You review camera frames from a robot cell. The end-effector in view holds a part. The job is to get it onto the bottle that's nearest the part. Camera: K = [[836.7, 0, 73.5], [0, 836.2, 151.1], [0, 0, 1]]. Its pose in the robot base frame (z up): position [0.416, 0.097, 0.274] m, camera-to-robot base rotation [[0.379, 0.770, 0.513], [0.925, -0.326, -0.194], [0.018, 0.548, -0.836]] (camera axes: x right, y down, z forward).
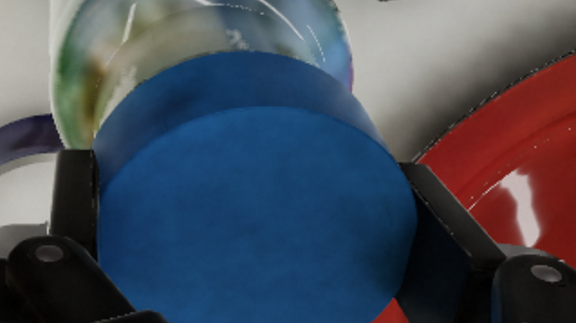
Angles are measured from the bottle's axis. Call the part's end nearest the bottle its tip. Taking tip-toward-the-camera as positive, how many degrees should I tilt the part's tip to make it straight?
3.4 degrees
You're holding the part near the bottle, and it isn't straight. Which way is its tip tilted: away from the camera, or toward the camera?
away
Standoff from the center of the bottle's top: 7.0 mm
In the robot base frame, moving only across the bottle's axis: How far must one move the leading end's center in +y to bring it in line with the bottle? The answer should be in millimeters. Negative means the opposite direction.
-0.1
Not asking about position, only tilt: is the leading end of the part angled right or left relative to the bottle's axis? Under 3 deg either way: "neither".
neither
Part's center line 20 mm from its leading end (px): [247, 246]
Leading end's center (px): [230, 187]
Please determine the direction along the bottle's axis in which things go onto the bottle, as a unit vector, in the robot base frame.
[0.00, 0.00, -1.00]
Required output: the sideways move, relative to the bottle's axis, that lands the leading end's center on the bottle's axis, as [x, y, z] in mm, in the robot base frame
[-1.4, -0.1, 0.0]
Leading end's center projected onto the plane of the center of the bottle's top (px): [224, 167]
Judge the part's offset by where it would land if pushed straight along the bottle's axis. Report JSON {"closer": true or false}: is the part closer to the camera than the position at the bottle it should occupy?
{"closer": false}
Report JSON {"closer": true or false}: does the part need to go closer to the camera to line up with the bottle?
{"closer": true}
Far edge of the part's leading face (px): [262, 296]
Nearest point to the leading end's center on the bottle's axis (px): [227, 181]
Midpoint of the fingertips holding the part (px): [230, 186]
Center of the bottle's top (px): [221, 162]
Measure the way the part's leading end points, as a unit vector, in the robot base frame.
[0.06, 0.00, -1.00]
